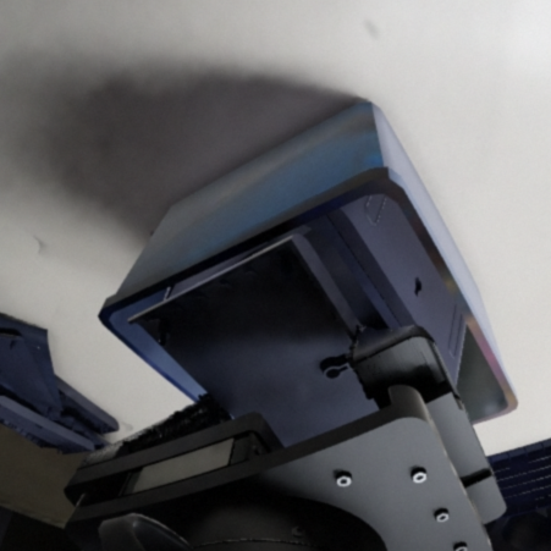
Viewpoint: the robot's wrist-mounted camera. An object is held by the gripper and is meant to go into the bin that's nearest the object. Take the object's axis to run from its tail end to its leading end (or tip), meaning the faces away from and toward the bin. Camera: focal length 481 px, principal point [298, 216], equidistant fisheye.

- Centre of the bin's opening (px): [322, 374]
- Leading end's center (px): [294, 376]
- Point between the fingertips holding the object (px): [292, 376]
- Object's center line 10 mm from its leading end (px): [297, 393]
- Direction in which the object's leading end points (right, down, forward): [-0.11, -0.47, 0.87]
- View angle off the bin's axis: 55°
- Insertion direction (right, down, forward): [0.10, -0.58, 0.81]
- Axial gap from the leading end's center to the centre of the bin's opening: 15 mm
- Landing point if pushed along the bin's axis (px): [298, 349]
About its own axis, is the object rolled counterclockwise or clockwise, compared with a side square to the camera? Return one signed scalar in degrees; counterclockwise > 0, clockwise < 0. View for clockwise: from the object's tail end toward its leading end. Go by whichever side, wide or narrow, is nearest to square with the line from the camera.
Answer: 22
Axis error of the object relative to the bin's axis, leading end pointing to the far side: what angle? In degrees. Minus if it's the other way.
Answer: 8
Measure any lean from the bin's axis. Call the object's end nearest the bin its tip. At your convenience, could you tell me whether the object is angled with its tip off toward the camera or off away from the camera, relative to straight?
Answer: Away
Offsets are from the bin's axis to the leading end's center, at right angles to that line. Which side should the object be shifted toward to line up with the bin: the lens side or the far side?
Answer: the far side
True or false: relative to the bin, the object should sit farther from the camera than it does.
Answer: True
